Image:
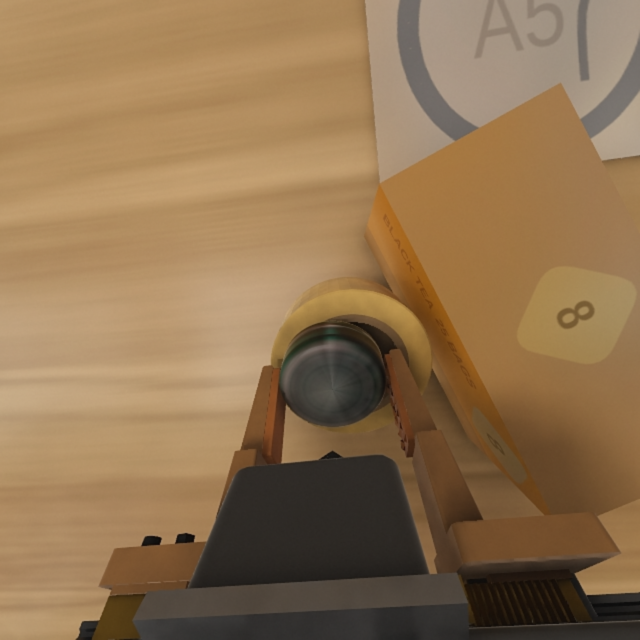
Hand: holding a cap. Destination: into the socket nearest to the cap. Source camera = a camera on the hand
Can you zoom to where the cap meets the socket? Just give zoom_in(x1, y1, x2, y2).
zoom_in(190, 160, 470, 440)
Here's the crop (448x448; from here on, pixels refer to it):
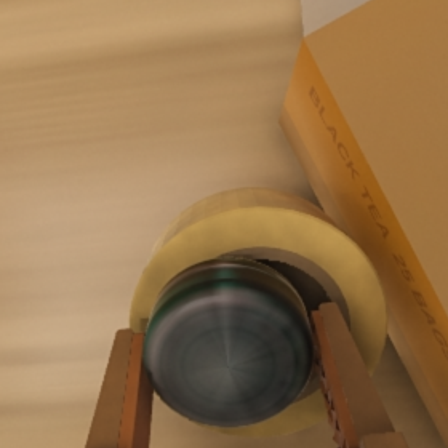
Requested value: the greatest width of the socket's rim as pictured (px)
159
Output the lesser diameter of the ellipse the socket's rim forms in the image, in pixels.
140
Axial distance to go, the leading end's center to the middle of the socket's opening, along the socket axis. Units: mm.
4.9 mm
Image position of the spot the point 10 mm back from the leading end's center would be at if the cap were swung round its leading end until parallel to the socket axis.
(229, 347)
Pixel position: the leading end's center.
(228, 328)
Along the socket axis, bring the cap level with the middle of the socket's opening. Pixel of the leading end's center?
(227, 319)
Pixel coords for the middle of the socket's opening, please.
(257, 334)
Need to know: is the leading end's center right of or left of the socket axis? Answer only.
Left
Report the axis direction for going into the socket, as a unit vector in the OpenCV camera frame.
[0.02, -0.33, 0.94]
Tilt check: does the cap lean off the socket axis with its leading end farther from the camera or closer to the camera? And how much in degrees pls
4° closer
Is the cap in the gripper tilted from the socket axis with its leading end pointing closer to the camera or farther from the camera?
Closer
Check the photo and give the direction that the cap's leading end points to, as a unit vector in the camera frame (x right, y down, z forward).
[0.02, -0.40, 0.92]
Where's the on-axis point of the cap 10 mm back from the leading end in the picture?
(228, 350)
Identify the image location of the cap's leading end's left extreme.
(151, 335)
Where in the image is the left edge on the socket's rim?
(179, 342)
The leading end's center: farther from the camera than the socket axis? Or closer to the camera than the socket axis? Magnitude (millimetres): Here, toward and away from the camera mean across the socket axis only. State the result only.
5.5 mm closer
